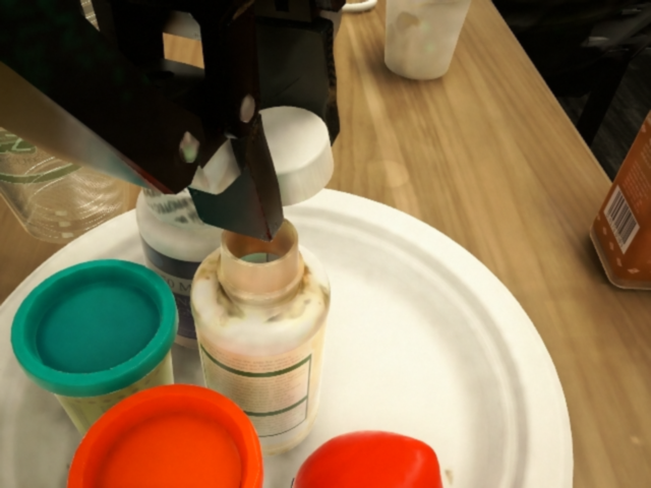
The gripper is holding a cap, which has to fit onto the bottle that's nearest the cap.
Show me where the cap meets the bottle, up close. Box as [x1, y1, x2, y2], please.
[170, 110, 380, 320]
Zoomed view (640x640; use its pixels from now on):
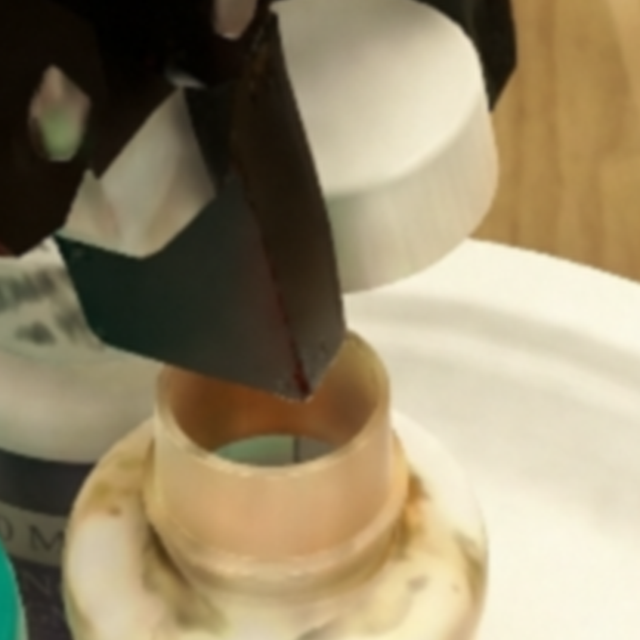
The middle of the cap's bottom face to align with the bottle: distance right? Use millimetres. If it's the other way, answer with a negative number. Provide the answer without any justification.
-6.4
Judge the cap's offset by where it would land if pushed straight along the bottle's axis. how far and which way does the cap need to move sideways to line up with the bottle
6.4 mm left
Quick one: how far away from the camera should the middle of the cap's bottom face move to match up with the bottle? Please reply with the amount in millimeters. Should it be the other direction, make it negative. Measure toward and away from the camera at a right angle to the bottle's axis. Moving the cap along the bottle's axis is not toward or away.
-7.4
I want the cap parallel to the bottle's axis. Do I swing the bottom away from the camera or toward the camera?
toward
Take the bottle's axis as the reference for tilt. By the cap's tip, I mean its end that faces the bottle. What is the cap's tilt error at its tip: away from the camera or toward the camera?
The tip is off by 4° away from the camera.
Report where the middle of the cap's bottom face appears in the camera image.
(344, 185)
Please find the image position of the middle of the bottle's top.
(273, 387)
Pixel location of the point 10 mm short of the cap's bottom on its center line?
(325, 97)
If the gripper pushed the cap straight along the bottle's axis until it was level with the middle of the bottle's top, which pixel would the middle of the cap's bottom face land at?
(342, 332)
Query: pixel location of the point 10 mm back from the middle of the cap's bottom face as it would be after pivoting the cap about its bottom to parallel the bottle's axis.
(345, 91)
